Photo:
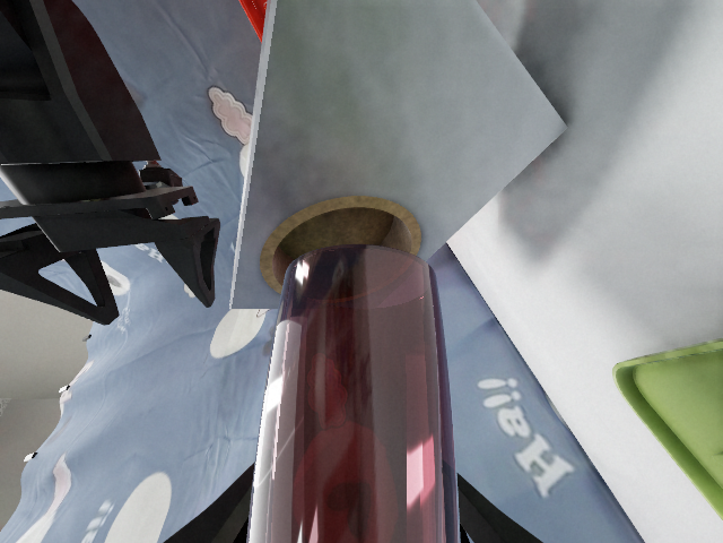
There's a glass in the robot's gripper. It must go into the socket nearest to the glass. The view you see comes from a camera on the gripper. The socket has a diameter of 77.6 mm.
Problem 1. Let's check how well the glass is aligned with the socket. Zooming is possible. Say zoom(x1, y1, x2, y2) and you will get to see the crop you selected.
zoom(70, 93, 520, 543)
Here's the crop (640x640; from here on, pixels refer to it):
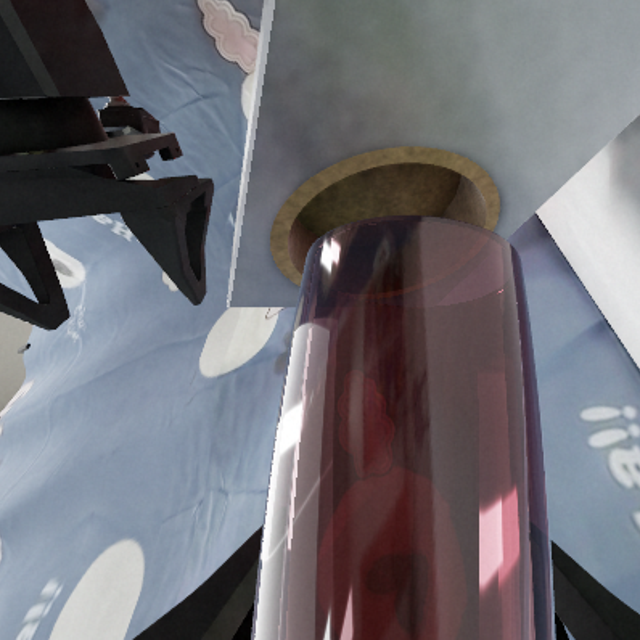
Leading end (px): [413, 275]
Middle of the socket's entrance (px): [393, 244]
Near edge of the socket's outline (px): [369, 168]
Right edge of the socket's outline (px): [486, 217]
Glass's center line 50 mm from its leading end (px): [409, 431]
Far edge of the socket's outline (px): [407, 287]
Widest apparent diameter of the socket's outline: 203 px
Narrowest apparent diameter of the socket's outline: 124 px
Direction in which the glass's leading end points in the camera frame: [0.02, -0.88, 0.48]
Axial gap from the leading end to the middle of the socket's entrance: 15.8 mm
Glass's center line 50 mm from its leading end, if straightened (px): [458, 424]
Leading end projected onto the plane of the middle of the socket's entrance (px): [403, 242]
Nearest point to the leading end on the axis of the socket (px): [402, 277]
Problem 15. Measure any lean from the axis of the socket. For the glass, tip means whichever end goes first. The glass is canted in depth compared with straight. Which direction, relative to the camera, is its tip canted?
Toward the camera
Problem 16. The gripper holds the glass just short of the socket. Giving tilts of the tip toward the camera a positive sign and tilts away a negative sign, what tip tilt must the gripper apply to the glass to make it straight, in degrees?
-4.2°
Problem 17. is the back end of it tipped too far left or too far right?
left
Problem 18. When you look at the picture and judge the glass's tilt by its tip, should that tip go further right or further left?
The tip should go further left.
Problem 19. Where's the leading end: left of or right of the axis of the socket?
Right
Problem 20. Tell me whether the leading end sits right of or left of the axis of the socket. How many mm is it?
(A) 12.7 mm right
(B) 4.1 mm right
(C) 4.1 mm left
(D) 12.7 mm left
B
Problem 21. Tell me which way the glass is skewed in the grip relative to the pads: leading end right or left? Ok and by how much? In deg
Left, 1.1 degrees
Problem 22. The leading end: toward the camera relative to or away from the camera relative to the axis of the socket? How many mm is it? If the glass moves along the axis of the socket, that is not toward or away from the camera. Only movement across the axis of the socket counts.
Away, 0.8 mm
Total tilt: 17.1 degrees
